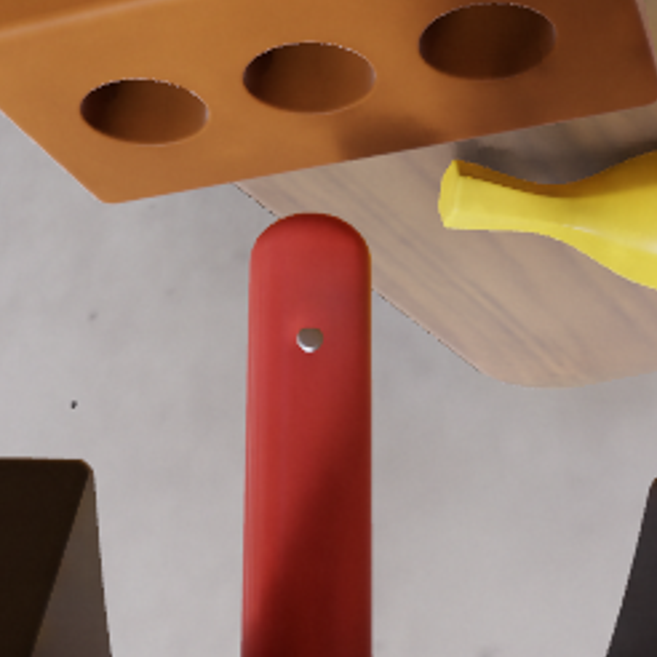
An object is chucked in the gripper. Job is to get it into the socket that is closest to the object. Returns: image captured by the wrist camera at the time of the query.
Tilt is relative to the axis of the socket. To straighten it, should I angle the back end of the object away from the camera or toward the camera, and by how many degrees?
Toward the camera, 3.4 degrees
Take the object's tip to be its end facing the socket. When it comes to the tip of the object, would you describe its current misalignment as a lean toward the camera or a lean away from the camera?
Toward
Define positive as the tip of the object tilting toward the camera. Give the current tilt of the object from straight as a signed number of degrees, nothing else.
3.4
